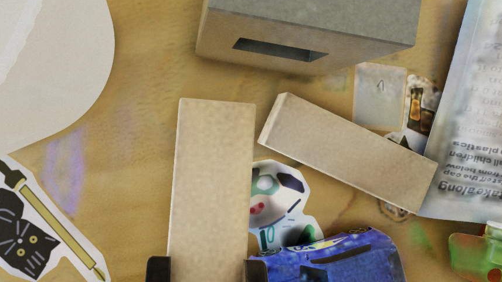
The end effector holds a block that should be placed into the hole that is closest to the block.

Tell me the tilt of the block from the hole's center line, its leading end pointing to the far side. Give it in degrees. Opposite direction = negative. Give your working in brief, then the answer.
If it were straight, the block would be seen about 87° from end-on
It's seen about 83° from end-on
Its back end leans 87 - 83 = 4° to the near side, so its leading end points to the far side
Final answer: 4
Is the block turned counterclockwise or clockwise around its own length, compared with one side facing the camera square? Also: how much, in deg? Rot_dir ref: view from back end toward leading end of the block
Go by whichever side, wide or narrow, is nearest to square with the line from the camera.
6° clockwise
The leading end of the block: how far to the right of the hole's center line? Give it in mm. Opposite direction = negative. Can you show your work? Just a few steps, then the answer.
Leading end at [216, 102], hole at [277, 50]
Gap along the axis ≈ 21.8 mm
Pushed straight in, it lands at [226, 39]
Its miss has a component of 52.4 px left
Scale that way ≈ 2.9 px/mm
Offset = 52.4 / 2.9 = 18.1 mm
Final answer: -18.1
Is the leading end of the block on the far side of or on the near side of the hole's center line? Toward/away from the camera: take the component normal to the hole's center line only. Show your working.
Leading end at [216, 102], hole at [277, 50]
Gap along the axis ≈ 21.8 mm
Pushed straight in, it lands at [226, 39]
Its miss has a component of 3.8 px to the near side
Scale that way ≈ 0.62 px/mm
Offset = 3.8 / 0.62 = 6.1 mm
Final answer: near side
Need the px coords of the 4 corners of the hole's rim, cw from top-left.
[239, 37], [330, 53], [309, 62], [231, 48]
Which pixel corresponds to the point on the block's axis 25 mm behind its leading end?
[210, 177]
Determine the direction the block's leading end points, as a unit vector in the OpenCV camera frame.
[0.07, -0.99, 0.09]
